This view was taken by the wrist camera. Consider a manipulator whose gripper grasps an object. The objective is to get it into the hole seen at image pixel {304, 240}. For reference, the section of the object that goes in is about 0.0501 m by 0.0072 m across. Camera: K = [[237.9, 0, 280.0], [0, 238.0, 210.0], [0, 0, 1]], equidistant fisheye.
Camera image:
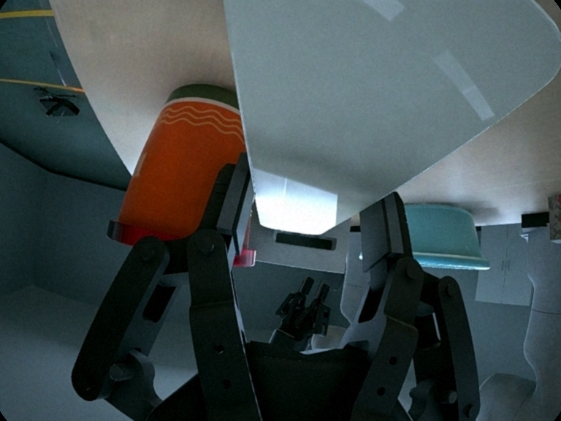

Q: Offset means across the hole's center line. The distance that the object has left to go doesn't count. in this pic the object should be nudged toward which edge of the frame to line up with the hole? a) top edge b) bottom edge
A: b
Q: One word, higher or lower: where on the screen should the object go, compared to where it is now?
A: lower
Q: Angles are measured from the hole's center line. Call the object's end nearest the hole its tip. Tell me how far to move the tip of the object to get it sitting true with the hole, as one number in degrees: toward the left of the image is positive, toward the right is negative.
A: -7°
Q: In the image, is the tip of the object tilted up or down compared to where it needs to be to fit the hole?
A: down
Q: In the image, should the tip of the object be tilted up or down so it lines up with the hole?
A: up
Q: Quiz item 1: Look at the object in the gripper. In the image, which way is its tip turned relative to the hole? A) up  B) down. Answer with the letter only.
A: B
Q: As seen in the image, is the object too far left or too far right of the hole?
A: Too far left
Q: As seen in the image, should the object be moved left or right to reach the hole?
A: Right
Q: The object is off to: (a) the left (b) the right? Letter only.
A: a
